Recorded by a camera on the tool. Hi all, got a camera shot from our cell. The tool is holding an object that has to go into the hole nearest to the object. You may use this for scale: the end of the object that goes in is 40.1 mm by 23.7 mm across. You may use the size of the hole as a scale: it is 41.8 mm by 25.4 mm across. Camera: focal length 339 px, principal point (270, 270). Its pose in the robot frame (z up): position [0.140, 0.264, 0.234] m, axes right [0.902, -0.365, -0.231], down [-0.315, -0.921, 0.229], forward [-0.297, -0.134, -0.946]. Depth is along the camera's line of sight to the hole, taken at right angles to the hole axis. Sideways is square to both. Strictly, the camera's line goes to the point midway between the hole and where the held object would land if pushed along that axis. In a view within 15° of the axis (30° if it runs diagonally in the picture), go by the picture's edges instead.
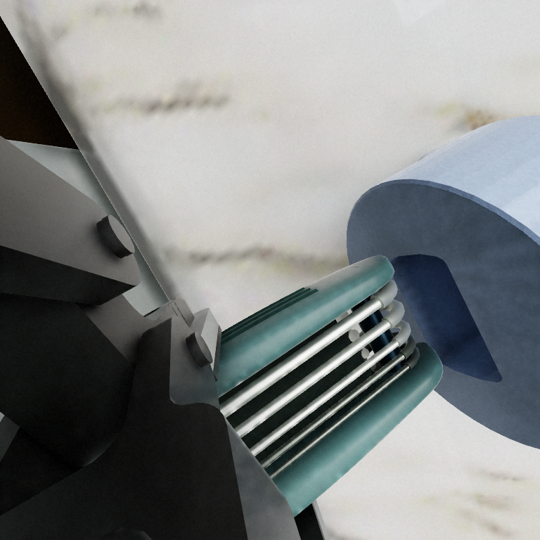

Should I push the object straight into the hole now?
No. Move the object 7 mm toward the bottom of the picture and 7 mm away from the viewer. Then push it straight in.
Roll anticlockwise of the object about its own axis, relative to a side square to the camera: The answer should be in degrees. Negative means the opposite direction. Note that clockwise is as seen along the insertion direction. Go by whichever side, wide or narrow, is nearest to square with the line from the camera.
-25
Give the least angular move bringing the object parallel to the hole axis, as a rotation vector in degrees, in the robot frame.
[0, 0, 0]
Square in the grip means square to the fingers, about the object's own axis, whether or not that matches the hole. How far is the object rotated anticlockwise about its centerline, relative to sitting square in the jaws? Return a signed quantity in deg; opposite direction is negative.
1
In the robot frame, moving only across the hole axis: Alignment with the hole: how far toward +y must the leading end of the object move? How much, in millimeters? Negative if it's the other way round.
-9
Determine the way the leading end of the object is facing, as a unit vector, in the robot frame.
[0.85, 0.12, -0.52]
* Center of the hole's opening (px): (439, 316)
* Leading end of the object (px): (406, 307)
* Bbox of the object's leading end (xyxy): [368, 252, 448, 364]
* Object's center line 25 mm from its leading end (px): (336, 357)
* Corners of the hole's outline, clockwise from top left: (383, 257), (440, 251), (507, 388), (438, 365)
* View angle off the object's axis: 62°
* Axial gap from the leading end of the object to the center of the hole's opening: 10 mm
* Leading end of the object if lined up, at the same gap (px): (414, 334)
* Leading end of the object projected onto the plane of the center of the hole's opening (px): (432, 289)
